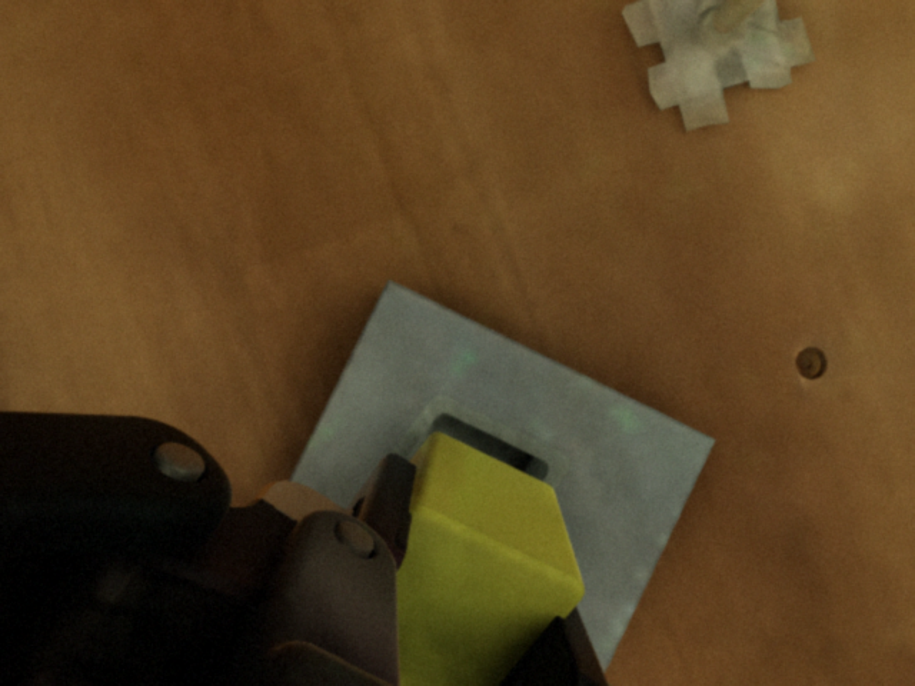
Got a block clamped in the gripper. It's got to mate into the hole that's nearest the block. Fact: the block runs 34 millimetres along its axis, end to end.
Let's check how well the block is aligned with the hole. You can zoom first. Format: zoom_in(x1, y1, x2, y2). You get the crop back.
zoom_in(230, 240, 630, 640)
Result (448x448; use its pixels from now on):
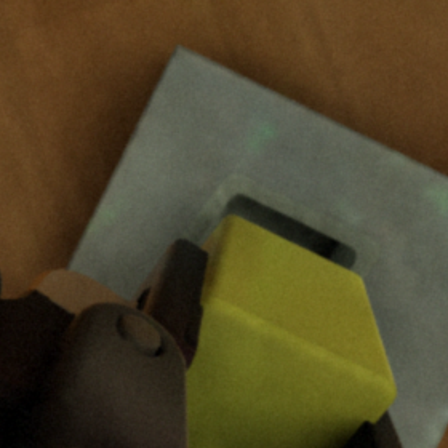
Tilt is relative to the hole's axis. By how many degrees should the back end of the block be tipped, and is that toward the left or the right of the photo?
3°, toward the right.
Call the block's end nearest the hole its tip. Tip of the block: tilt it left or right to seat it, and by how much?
Left by 3°
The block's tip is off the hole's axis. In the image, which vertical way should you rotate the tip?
Down
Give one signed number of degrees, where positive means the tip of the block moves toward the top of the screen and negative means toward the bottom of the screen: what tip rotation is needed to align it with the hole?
-11
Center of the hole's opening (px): (256, 279)
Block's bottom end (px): (251, 301)
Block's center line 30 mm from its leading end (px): (242, 401)
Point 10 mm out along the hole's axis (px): (257, 292)
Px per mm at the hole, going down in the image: 4.8
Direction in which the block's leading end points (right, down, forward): [0.04, -0.17, 0.99]
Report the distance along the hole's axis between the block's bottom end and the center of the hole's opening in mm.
Unclear when looking along the axis: roughly 7 to 21 mm. A side view would settle it.
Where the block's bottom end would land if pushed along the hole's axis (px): (250, 281)
